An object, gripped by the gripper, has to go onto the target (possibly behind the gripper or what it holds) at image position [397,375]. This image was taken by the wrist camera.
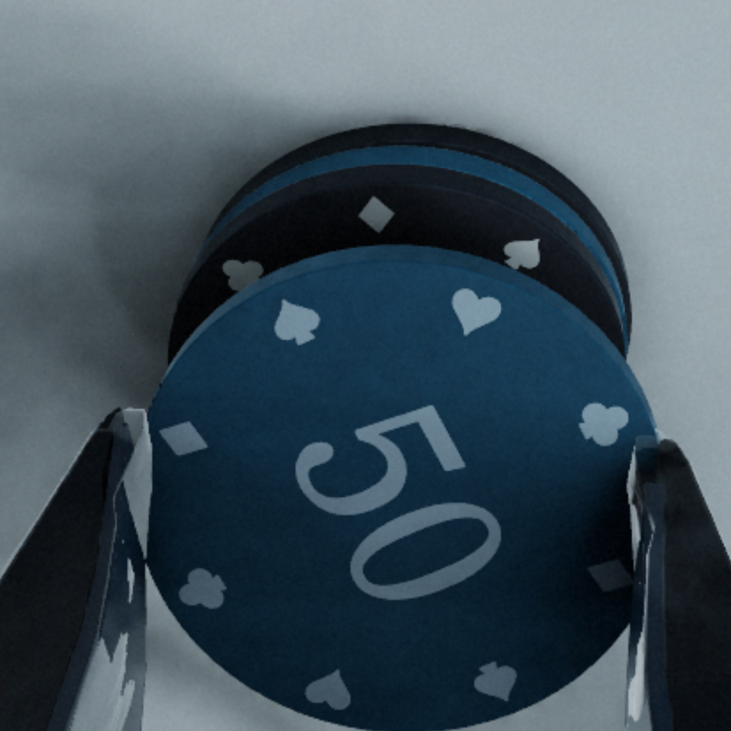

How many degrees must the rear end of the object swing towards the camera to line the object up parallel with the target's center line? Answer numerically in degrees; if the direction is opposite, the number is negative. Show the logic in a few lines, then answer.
Leading end at [402, 486]
10 mm back along its center line: [391, 561]
If it were straight, that would be at [398, 586]
The difference has a component of 22.7 px nearer to the camera
At about 10.71 px/mm, that's 22.7 / 10.71 = 2.1 mm
Its rear end leans asin(2.1 / 10) = 12° that way, so its leading end points further from the camera
So: -12
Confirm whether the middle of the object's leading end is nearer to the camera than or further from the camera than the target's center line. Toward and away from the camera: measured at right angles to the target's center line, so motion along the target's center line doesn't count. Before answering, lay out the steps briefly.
Leading end at [402, 486], target at [397, 375]
Gap along the axis ≈ 19.6 mm
Pushed straight on, it lands at [408, 324]
Its miss has a component of 51.0 px nearer to the camera
Scale that way ≈ 9.54 px/mm
Offset = 51.0 / 9.54 = 5.3 mm
So: nearer
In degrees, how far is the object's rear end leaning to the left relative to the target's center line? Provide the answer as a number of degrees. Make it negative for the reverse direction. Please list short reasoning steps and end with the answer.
Leading end at [402, 486]
10 mm back along its center line: [391, 561]
If it were straight, that would be at [398, 586]
The difference has a component of 8.0 px to the left
At about 14.62 px/mm, that's 8.0 / 14.62 = 0.5 mm
Its rear end leans asin(0.5 / 10) = 3° that way, so its leading end points to the right
So: 3
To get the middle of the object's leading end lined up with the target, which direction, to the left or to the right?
left
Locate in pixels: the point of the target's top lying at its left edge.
[165, 367]
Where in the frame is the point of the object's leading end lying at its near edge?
[416, 244]
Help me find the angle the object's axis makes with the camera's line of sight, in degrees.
30°
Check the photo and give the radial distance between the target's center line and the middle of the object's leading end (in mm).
5.4 mm
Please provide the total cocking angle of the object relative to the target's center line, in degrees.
13°
